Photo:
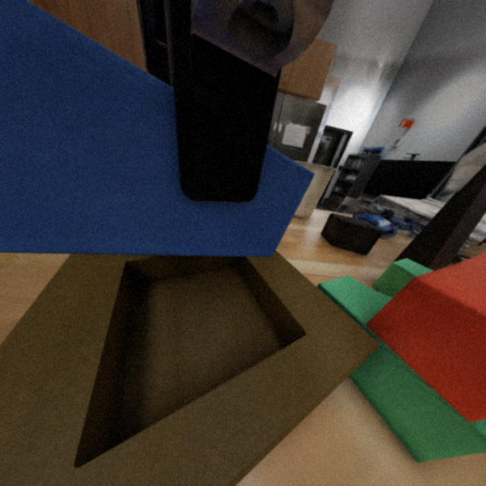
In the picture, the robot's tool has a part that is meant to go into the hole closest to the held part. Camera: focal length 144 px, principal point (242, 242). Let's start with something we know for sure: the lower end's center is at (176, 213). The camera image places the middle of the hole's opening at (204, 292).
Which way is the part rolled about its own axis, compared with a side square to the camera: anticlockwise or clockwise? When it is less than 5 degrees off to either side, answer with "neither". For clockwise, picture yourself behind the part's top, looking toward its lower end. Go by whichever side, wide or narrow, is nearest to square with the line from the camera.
anticlockwise
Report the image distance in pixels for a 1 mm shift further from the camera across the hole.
1.5
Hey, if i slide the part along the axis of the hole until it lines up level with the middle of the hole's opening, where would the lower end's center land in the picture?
(180, 266)
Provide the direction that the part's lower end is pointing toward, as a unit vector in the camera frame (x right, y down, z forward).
[-0.34, 0.85, 0.40]
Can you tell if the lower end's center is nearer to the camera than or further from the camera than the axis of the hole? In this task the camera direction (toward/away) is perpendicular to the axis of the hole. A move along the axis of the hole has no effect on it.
further
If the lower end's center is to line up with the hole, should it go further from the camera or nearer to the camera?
nearer
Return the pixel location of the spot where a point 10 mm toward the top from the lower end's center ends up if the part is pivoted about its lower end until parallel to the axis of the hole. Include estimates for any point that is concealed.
(174, 193)
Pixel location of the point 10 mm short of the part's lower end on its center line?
(179, 194)
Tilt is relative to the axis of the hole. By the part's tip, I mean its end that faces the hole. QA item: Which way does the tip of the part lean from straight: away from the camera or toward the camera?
The tip leans 2° toward the camera.
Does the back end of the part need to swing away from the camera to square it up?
No
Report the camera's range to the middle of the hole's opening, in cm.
8.4 cm
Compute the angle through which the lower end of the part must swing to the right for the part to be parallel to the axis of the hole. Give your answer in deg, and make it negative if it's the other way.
12
